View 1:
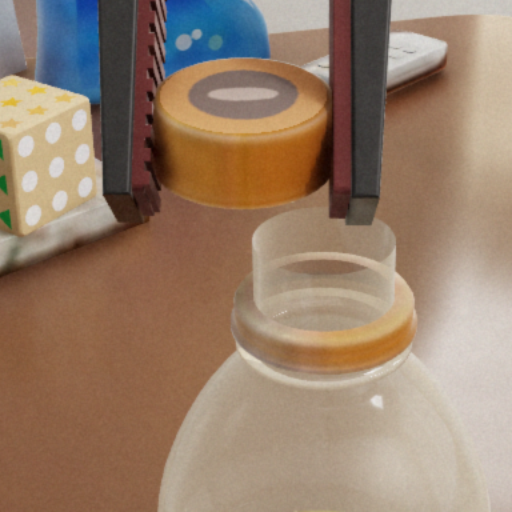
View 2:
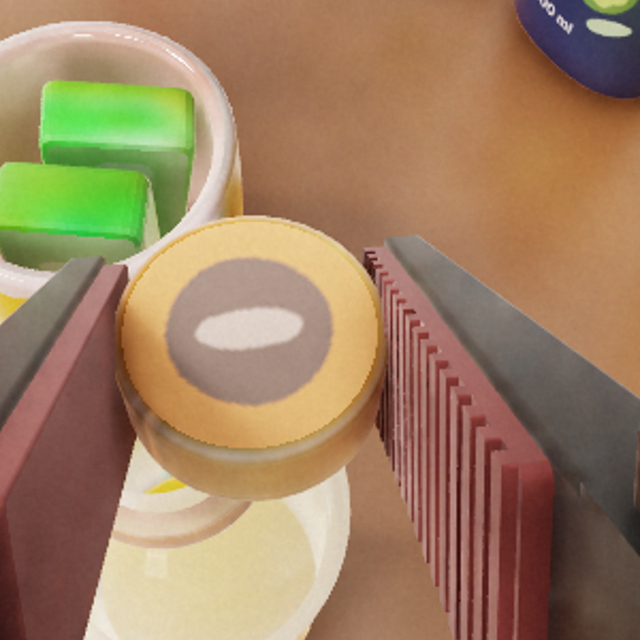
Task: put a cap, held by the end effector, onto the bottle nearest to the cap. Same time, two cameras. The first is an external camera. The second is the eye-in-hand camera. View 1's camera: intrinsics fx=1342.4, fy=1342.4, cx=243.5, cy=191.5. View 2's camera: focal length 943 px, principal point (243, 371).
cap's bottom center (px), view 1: (243, 162)
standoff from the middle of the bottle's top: 25.8 mm
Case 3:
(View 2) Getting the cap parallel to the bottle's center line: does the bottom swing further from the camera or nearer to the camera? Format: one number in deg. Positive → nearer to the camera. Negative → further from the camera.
-5
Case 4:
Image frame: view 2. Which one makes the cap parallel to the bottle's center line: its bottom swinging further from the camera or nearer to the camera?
further
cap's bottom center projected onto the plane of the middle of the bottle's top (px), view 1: (247, 287)
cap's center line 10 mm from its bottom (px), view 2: (250, 343)
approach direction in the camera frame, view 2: [0.02, 0.36, 0.93]
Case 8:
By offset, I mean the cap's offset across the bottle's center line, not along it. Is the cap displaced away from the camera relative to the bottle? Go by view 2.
No
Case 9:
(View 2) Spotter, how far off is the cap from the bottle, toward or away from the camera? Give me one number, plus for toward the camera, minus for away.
+4.2 mm
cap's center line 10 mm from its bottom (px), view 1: (243, 112)
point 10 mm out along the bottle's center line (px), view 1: (324, 246)
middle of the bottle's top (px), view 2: (160, 428)
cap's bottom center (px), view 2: (252, 379)
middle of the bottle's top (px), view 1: (323, 293)
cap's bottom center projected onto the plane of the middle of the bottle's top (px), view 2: (254, 438)
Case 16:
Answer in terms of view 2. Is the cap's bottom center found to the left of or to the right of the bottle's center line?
right
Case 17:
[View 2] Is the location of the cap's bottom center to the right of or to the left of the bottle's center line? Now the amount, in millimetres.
13.9 mm right
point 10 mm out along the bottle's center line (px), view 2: (153, 407)
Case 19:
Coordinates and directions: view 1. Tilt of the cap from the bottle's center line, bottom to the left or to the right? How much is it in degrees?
1 degree left
